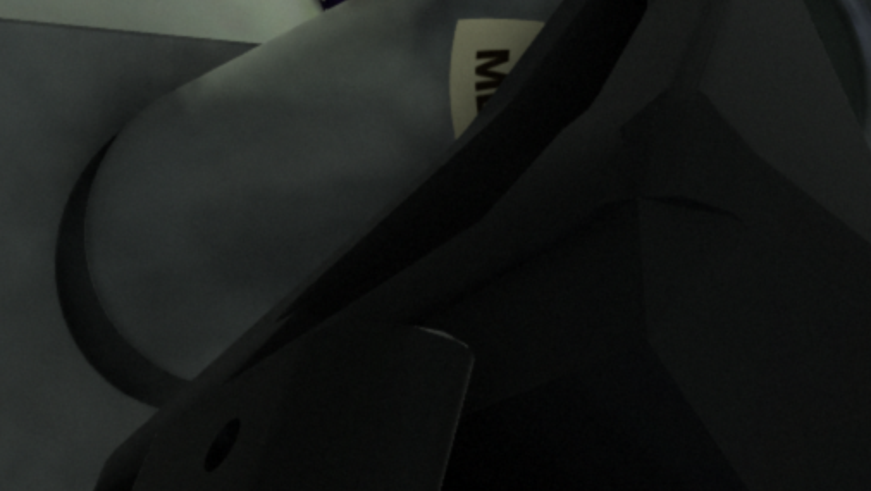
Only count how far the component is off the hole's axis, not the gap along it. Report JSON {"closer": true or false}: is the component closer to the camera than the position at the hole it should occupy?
{"closer": false}
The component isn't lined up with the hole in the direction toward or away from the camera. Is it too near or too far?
Too far
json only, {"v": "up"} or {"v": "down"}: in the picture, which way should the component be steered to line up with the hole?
{"v": "down"}
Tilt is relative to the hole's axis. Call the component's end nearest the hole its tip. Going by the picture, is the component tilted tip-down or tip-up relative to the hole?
tip-down
